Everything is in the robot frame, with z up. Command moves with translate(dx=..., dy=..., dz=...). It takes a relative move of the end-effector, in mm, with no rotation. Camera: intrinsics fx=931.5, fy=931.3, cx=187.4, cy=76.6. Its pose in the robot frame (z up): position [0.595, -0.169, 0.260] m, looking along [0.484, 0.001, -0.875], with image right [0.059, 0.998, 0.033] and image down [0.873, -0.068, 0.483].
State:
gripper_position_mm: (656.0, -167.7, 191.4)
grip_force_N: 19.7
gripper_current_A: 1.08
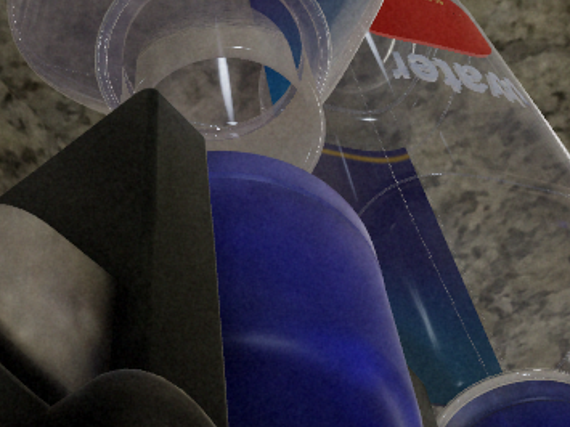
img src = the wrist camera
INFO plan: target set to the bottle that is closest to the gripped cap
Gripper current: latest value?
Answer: 1.08 A
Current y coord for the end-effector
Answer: -167.7
